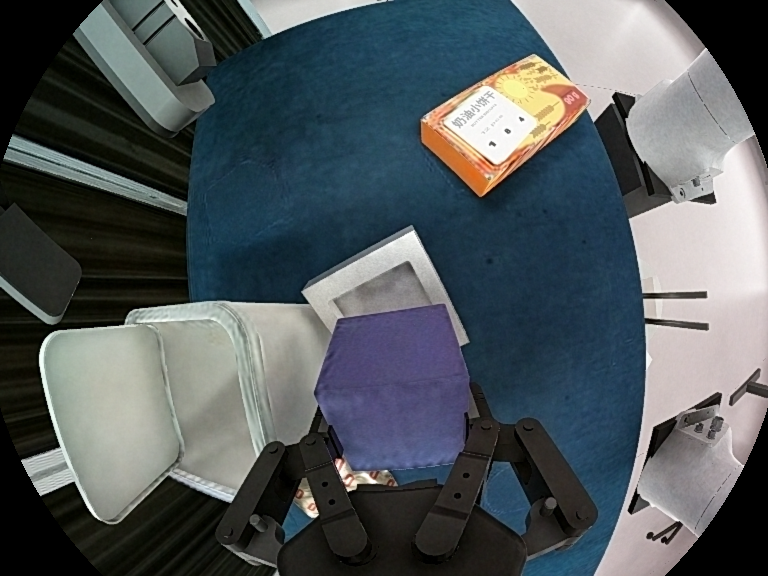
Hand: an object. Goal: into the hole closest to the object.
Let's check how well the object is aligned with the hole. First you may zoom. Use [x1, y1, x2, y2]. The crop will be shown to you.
[240, 160, 550, 470]
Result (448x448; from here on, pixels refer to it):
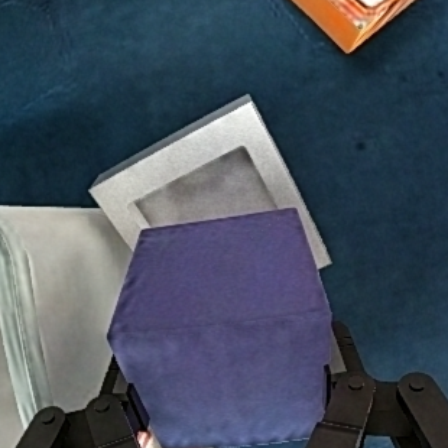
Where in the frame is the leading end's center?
(230, 281)
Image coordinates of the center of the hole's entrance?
(216, 231)
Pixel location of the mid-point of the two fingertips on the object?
(230, 342)
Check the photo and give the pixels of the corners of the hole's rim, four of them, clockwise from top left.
(124, 205), (243, 144), (302, 254), (193, 301)
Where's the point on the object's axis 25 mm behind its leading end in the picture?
(230, 316)
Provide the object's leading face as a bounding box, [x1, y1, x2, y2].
[141, 205, 304, 340]
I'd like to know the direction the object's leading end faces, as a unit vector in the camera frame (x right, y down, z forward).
[0.03, -0.40, 0.92]
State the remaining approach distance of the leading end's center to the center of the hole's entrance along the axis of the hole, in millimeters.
34 mm
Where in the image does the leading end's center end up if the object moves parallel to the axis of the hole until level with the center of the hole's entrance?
(228, 245)
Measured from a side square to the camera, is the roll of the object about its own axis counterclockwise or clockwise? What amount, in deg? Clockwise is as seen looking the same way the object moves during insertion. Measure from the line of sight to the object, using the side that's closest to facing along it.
6.9° counterclockwise
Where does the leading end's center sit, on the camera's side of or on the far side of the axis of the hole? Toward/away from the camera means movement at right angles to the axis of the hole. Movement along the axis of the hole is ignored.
far side
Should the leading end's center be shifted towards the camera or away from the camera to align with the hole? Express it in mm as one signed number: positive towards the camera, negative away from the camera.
9
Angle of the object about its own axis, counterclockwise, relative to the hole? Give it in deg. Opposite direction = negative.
-19.2
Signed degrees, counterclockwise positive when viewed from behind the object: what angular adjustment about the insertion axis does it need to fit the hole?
+19.2
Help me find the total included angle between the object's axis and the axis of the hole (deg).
0.9
